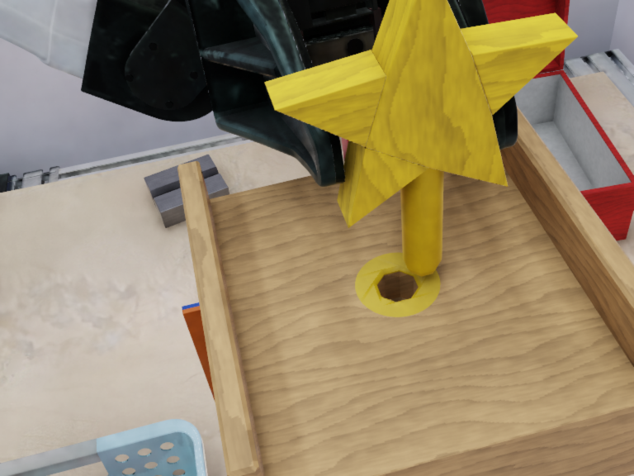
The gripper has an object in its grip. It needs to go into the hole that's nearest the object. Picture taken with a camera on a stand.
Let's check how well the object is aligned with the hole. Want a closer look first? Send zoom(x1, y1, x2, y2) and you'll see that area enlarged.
zoom(340, 170, 530, 360)
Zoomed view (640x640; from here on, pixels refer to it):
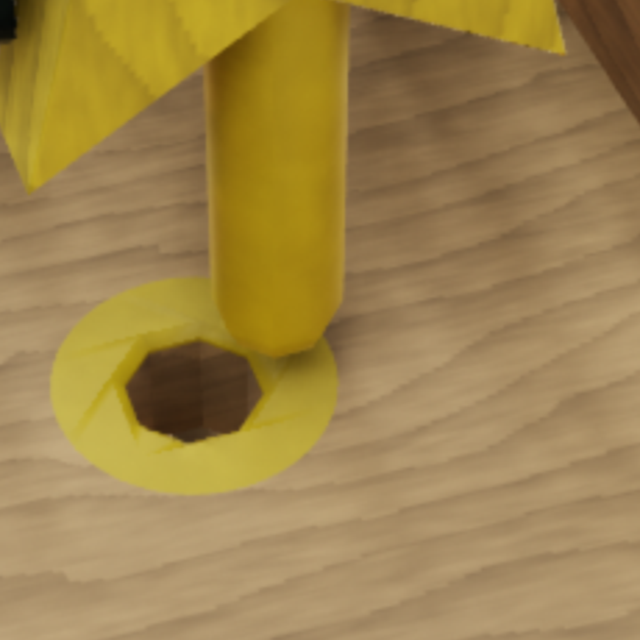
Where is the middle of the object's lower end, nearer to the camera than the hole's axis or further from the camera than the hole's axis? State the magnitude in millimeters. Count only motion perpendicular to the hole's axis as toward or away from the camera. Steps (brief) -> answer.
Leading end at [276, 321], hole at [193, 381]
Gap along the axis ≈ 3.4 mm
Pushed straight in, it lands at [277, 348]
Its miss has a component of 32.0 px further from the camera
Scale that way ≈ 8.98 px/mm
Offset = 32.0 / 8.98 = 3.6 mm
Answer: 3.6 mm further
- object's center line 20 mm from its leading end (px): [276, 152]
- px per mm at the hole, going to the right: 12.0
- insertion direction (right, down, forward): [0.10, 0.70, 0.71]
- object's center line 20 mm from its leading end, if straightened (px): [275, 149]
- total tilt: 1°
